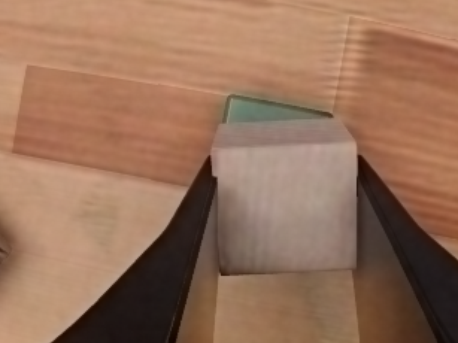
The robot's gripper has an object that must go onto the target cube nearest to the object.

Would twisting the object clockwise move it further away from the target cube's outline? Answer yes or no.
No

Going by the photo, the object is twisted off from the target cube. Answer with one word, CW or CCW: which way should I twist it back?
CW

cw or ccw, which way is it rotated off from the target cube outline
ccw

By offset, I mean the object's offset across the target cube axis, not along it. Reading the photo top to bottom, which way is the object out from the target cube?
Toward the bottom

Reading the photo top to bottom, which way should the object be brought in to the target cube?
Toward the top

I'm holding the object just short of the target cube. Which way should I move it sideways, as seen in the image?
Left.

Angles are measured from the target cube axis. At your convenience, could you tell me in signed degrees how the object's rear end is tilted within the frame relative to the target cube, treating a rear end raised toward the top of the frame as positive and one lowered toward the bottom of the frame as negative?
-12°

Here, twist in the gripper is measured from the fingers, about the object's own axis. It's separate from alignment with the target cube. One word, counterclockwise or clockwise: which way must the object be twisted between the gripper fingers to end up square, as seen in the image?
clockwise

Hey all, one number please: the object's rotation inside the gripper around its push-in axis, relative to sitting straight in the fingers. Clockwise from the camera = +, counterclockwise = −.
-2°
